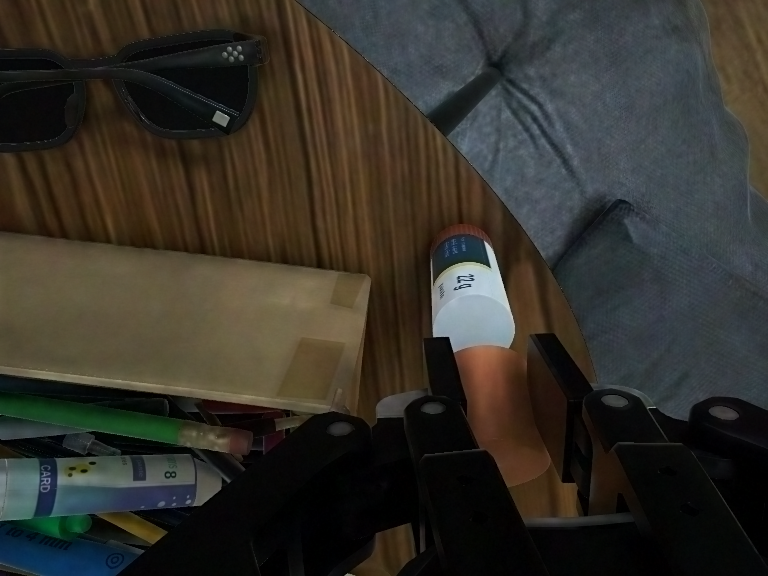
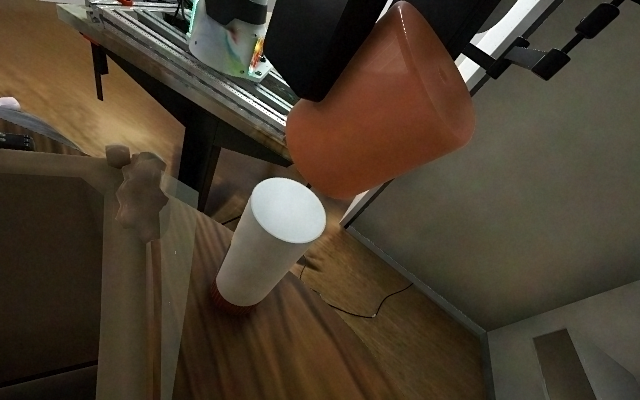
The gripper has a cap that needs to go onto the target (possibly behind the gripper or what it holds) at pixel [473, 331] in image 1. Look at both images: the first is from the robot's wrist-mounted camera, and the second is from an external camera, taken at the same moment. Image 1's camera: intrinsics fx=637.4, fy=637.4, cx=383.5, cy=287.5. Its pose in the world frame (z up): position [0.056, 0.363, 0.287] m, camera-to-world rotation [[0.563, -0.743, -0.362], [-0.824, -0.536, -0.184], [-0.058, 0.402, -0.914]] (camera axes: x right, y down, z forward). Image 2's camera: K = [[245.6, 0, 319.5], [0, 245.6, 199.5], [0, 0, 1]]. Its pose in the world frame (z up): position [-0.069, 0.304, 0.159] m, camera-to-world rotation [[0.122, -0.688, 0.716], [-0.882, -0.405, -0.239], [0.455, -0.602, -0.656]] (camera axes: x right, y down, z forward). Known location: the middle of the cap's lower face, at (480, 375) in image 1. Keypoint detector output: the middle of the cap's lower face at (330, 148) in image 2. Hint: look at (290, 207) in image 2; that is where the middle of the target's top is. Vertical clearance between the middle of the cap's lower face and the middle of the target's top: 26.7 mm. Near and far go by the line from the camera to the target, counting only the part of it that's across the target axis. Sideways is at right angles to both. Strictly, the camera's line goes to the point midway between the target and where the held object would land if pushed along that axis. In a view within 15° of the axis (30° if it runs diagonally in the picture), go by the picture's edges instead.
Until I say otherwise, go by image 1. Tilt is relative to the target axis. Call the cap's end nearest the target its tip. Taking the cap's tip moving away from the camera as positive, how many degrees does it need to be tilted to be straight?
22°
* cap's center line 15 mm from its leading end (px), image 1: (487, 419)
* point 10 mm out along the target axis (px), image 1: (475, 346)
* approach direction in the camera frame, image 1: [0.06, -0.40, 0.91]
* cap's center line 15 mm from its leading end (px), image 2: (375, 119)
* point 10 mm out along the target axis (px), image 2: (303, 188)
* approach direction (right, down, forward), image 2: [-0.45, 0.60, 0.66]
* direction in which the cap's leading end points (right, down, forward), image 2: [-0.63, 0.28, 0.72]
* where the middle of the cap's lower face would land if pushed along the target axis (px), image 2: (291, 208)
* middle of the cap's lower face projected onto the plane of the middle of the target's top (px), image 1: (473, 332)

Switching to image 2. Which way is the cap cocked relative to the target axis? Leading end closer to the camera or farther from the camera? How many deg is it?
11° farther
